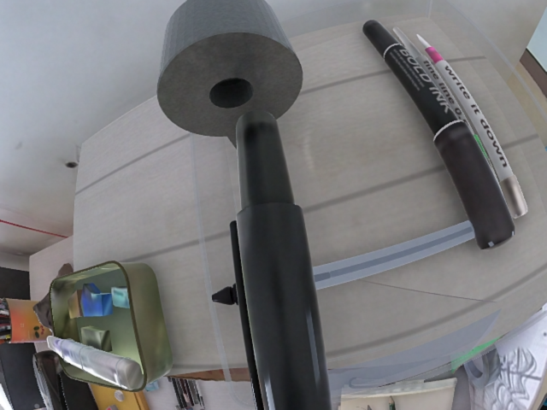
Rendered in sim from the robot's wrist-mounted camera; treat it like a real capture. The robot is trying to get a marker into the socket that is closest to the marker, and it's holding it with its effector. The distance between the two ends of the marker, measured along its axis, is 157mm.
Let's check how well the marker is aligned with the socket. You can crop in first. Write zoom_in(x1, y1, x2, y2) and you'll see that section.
zoom_in(60, 30, 330, 300)
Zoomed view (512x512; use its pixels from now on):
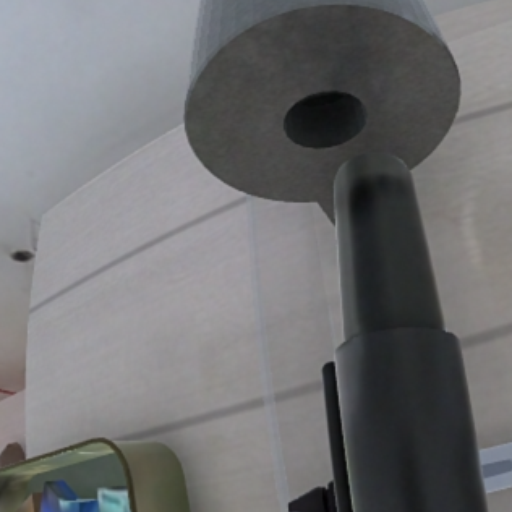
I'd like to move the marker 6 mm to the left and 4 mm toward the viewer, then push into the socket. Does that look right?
Not yet. Swing the marker's back end 4° to the right and 2° away from the viewer, pivoting on its leading end. Then make that move, and slide it straight in.
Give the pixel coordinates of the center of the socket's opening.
(325, 121)
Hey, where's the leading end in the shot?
(371, 170)
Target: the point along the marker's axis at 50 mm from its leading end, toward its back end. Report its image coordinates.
(415, 483)
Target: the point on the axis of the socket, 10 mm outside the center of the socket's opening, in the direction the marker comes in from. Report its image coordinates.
(332, 163)
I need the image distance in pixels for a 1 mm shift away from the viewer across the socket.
4.0
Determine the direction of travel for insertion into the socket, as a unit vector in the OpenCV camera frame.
[-0.21, -0.92, 0.32]
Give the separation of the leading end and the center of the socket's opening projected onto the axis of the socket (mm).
10 mm
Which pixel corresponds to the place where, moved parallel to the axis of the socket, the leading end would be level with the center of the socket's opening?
(361, 130)
